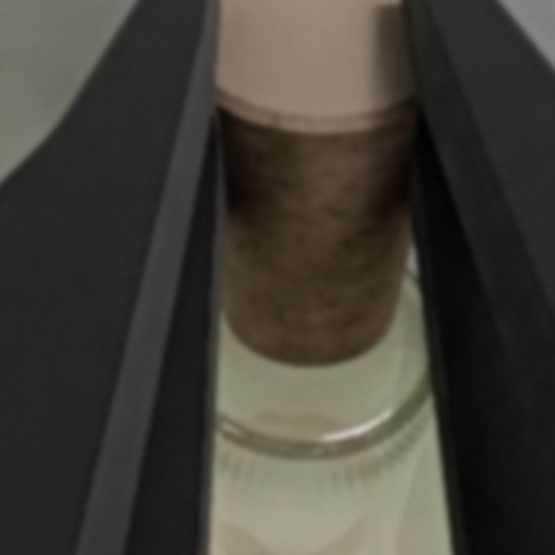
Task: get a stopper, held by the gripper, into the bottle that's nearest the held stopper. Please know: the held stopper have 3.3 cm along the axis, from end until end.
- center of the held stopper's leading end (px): (308, 310)
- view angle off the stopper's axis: 43.1°
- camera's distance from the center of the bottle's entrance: 13.6 cm
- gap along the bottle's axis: 0.29 cm
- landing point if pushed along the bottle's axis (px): (307, 324)
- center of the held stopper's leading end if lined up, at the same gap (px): (306, 318)
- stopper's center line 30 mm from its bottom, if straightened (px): (321, 133)

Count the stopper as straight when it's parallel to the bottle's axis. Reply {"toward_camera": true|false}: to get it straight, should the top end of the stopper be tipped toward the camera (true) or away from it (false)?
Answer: {"toward_camera": true}

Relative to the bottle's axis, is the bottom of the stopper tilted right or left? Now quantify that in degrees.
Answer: right, 1.3°

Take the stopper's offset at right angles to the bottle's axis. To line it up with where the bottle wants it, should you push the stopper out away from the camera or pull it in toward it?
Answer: Pull in
